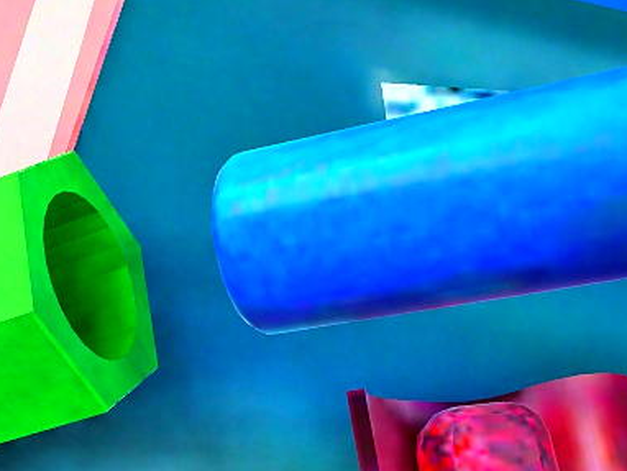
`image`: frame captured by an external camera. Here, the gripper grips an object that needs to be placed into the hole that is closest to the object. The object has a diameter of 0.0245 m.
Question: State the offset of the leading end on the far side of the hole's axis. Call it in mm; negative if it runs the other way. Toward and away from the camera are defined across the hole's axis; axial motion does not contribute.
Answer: -3.7
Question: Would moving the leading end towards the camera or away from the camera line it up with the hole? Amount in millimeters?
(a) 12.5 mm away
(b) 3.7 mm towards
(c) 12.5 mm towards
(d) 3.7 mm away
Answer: d
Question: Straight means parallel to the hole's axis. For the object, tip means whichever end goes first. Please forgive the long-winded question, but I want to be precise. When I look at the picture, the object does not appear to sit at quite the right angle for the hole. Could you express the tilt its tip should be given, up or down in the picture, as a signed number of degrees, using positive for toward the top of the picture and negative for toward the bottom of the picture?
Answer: -7°
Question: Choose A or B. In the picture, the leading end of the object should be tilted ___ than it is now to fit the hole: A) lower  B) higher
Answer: A
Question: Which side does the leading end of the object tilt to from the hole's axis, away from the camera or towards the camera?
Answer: Away
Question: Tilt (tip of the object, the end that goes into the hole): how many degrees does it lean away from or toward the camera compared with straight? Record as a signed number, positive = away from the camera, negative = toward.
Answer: 2°
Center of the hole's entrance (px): (91, 275)
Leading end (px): (242, 246)
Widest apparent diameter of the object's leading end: 177 px
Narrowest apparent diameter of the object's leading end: 64 px
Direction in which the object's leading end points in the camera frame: [-0.88, 0.16, 0.44]
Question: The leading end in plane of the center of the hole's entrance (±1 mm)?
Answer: No
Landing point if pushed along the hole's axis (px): (87, 298)
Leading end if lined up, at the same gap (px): (244, 223)
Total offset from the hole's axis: 4.7 mm
